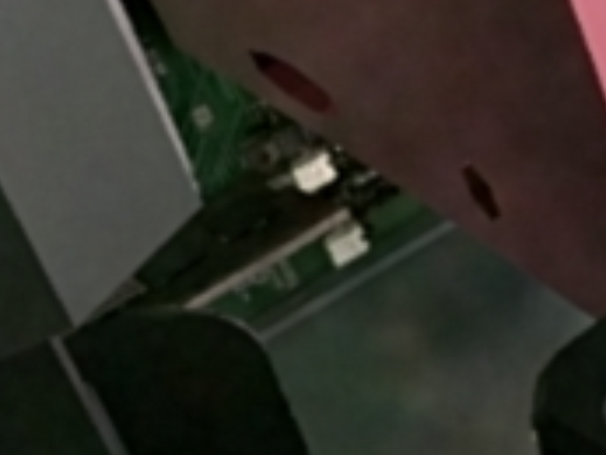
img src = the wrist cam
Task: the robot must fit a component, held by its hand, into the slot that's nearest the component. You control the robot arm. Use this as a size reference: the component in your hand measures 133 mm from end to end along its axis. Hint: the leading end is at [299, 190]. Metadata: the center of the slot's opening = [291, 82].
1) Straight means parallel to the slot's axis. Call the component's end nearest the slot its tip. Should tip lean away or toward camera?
toward
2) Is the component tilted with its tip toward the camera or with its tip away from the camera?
It's tilted 8° with its tip away from the camera.
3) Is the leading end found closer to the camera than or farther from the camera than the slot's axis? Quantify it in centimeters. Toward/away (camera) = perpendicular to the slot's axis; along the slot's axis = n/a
Hard to tell from this view: somewhere between 0.10 cm farther and 1.20 cm farther. A closer look or another angle would help.
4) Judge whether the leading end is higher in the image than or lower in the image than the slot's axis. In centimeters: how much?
1.54 cm lower
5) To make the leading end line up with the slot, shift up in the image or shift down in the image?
up
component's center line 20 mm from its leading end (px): [195, 252]
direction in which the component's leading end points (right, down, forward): [0.86, -0.51, 0.06]
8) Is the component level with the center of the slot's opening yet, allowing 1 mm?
no
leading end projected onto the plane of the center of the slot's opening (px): [337, 167]
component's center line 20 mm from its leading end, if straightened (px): [193, 253]
